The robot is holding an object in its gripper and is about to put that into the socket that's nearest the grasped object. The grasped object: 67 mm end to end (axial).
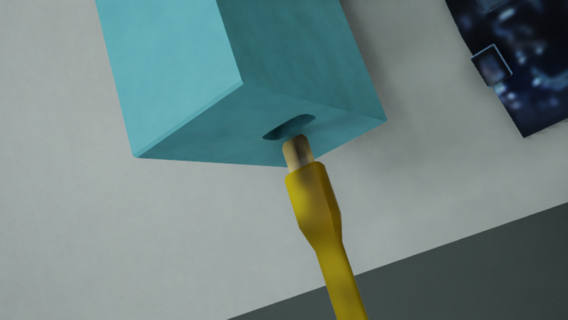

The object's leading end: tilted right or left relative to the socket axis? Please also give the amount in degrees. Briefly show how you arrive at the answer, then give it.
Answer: Leading end at (293, 139)
30 mm back along its center line: (338, 276)
If it were straight, that would be at (339, 275)
The difference has a component of 1.7 px left
At about 5.04 px/mm, that's 1.7 / 5.04 = 0.3 mm
Its back end leans asin(0.3 / 30) = 1° that way, so its leading end points right
=> right, 1°

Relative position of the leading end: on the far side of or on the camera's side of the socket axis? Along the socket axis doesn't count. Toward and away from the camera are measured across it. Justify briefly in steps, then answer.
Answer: Leading end at (293, 139), socket at (288, 127)
Gap along the axis ≈ 1.2 mm
Pushed straight in, it lands at (291, 134)
Its miss has a component of 7.3 px away from the camera
Scale that way ≈ 1.54 px/mm
Offset = 7.3 / 1.54 = 4.7 mm
=> far side

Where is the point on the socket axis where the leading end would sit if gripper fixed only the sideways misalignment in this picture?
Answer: (290, 132)

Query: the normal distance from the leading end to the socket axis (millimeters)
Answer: 4.8 mm
